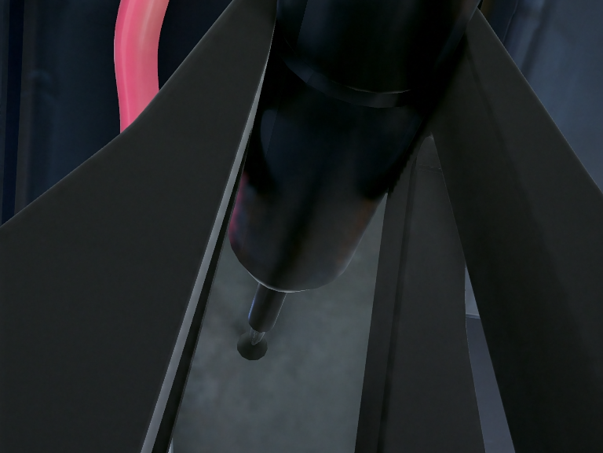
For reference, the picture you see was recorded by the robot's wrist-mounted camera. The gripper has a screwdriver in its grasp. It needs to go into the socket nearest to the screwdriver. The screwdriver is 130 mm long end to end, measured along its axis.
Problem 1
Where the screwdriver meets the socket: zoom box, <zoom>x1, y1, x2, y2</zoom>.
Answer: <zoom>190, 270, 320, 400</zoom>
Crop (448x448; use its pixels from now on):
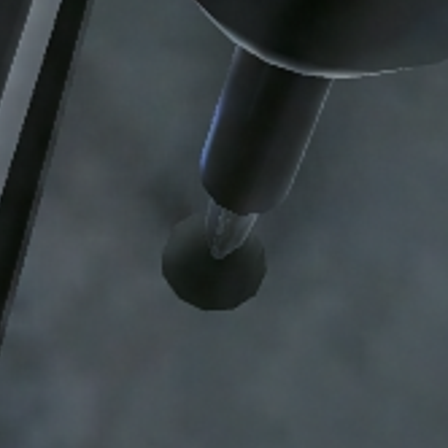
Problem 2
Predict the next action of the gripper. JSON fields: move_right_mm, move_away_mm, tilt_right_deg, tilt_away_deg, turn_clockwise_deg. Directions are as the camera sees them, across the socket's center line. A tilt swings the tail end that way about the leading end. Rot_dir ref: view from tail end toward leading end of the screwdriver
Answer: {"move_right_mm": -0.1, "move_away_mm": -0.1, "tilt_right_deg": 1, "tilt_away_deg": -1, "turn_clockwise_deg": 0}
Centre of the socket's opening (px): (213,260)
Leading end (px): (218,252)
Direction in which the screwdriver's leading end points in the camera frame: [-0.21, 0.56, 0.80]
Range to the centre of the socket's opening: 13.2 cm
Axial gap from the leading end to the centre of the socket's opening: 1.1 mm
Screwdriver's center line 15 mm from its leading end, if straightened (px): (265,133)
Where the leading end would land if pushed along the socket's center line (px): (215,259)
